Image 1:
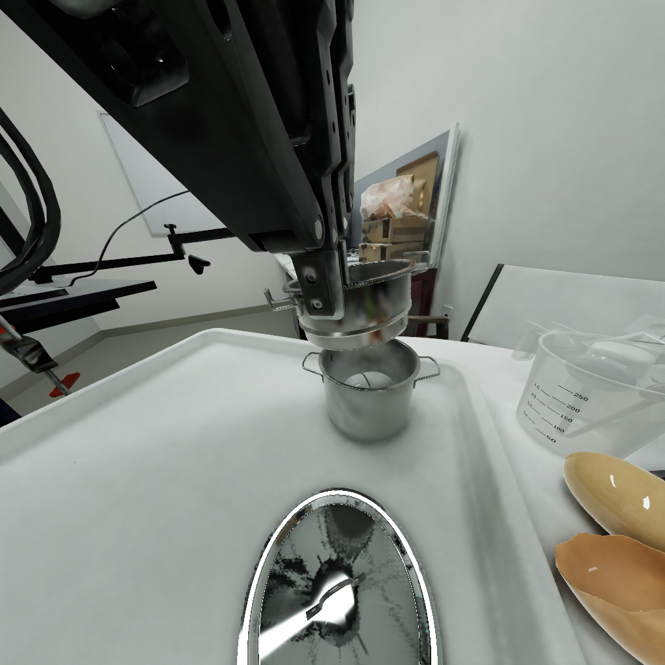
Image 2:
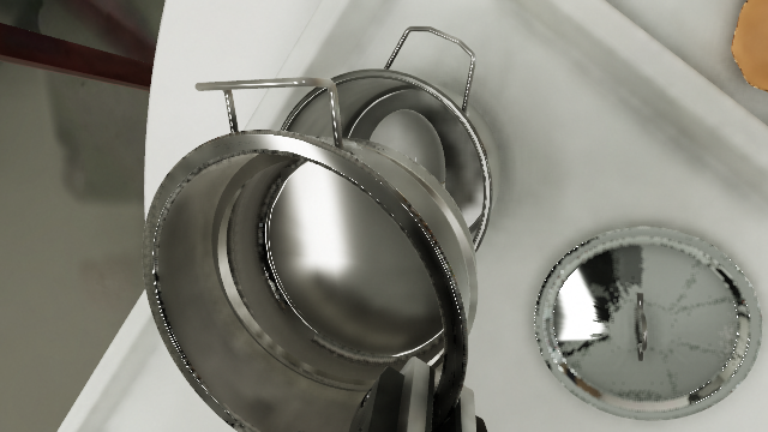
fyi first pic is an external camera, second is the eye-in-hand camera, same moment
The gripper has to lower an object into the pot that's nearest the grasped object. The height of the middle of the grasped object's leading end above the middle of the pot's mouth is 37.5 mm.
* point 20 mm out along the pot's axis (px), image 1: [367, 337]
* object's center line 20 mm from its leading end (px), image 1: [351, 304]
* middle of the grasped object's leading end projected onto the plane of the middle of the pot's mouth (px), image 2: [392, 230]
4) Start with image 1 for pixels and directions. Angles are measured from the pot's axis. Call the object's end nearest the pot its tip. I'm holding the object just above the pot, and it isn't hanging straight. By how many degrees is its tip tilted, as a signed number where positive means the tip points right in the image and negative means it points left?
7°
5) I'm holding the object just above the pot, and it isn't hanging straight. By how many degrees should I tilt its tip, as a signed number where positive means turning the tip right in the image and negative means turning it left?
-7°
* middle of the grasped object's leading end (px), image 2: [360, 256]
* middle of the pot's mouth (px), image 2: [372, 191]
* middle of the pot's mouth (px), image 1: [367, 355]
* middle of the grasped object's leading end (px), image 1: [355, 327]
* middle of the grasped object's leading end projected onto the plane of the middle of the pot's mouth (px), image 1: [355, 363]
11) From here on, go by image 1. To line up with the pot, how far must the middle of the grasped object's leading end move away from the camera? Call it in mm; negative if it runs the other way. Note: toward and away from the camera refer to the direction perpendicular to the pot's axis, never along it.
14
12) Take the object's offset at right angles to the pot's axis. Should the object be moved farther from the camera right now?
Yes
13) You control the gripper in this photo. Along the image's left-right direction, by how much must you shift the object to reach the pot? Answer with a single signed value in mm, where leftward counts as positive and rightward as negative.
-11 mm
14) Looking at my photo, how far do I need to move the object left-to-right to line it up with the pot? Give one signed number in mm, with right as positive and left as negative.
+11 mm
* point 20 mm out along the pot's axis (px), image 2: [354, 200]
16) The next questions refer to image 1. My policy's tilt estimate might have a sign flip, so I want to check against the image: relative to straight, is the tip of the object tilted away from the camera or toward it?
The tip is tilted toward the camera.
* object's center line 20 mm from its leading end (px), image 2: [332, 280]
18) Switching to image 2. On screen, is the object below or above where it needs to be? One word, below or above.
below
